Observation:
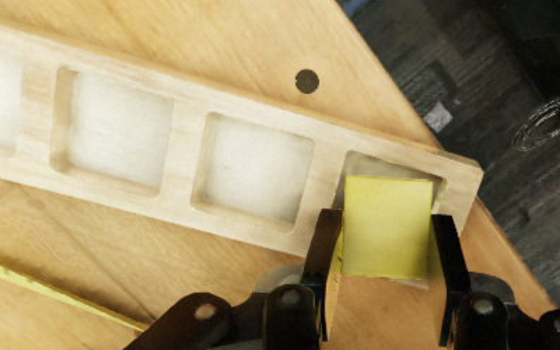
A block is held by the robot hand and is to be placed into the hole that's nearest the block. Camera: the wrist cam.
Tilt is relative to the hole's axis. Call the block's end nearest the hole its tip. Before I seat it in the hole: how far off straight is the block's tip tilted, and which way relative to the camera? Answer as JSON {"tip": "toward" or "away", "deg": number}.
{"tip": "away", "deg": 14}
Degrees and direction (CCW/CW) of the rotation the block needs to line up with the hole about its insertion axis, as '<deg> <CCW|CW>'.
13 CW
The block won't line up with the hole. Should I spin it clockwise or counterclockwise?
Spin it 13° clockwise.
